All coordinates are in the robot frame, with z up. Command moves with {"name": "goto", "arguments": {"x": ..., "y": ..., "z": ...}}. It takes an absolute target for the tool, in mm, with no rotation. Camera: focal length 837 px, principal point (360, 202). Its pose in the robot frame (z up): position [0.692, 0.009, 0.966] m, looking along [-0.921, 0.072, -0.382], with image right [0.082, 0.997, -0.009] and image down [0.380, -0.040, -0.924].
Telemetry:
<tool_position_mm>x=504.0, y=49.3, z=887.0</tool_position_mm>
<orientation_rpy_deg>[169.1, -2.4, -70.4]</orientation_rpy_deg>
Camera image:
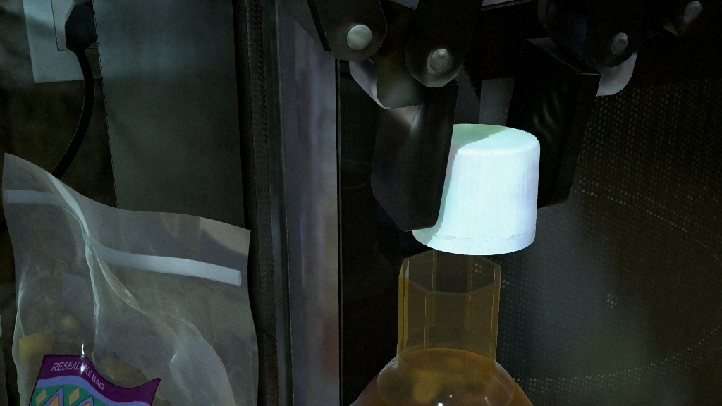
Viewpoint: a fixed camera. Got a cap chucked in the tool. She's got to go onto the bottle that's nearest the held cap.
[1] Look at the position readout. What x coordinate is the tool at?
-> 504.0 mm

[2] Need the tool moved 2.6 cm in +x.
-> {"name": "goto", "arguments": {"x": 530.0, "y": 49.3, "z": 887.0}}
